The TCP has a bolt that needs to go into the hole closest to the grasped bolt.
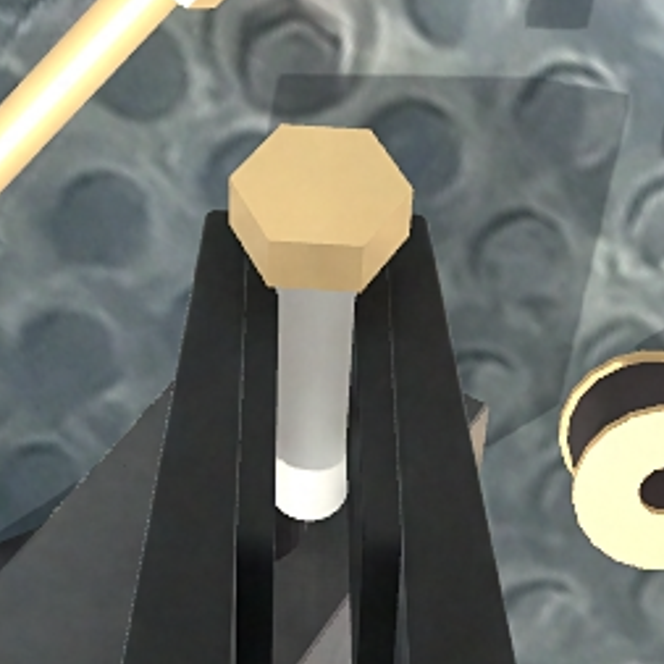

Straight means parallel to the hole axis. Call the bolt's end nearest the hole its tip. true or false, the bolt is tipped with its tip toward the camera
false

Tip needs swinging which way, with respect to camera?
Toward the camera.

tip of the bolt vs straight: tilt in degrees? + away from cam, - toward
+4.5°

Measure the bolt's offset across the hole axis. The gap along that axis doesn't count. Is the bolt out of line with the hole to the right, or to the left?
right

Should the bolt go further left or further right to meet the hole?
left

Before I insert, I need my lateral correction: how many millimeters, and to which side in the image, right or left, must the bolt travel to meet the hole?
6.2 mm, left

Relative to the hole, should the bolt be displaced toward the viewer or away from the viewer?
Away from the viewer

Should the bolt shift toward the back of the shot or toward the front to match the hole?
Toward the back
